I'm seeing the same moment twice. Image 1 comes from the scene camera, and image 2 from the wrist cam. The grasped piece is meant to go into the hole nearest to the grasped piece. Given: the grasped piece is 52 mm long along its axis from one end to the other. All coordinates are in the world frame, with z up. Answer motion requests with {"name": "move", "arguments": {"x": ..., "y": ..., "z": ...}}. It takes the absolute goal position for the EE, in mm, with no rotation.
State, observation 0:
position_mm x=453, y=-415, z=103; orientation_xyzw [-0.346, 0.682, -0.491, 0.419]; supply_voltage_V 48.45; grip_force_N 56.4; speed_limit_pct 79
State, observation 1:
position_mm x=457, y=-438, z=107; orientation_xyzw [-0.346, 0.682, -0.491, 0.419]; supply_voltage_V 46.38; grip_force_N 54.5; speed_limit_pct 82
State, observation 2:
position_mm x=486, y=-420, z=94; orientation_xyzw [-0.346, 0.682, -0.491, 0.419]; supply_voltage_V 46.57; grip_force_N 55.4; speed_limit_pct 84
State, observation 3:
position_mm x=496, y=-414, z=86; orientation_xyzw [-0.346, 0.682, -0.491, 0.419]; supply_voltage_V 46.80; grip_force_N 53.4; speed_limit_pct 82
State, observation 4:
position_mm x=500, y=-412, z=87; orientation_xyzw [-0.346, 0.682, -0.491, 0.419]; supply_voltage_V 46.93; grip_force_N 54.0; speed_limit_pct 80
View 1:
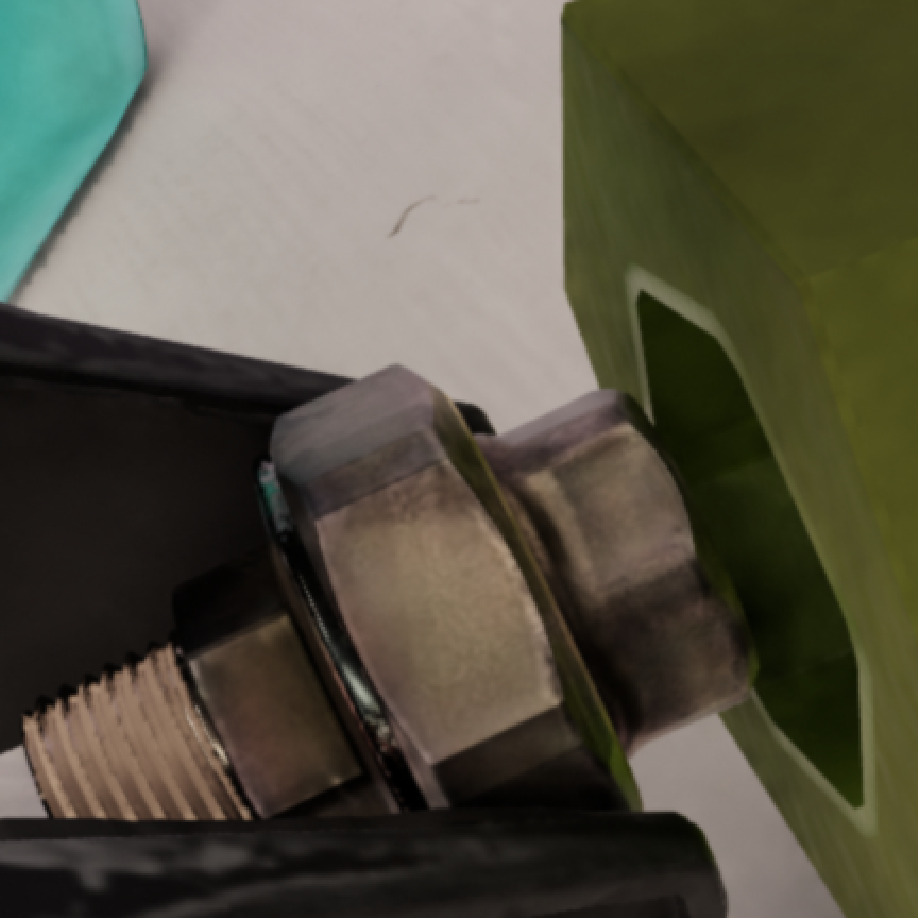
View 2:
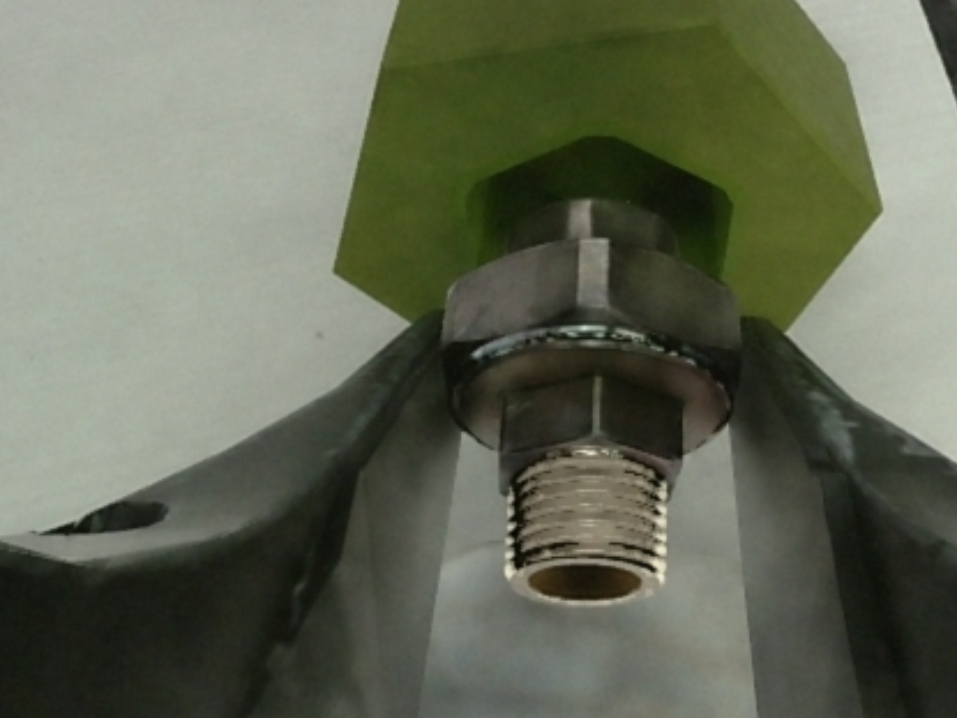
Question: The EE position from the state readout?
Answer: x=500, y=-412, z=87
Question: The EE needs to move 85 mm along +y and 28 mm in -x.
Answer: {"name": "move", "arguments": {"x": 472, "y": -327, "z": 87}}
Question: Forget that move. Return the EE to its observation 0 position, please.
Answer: {"name": "move", "arguments": {"x": 453, "y": -415, "z": 103}}
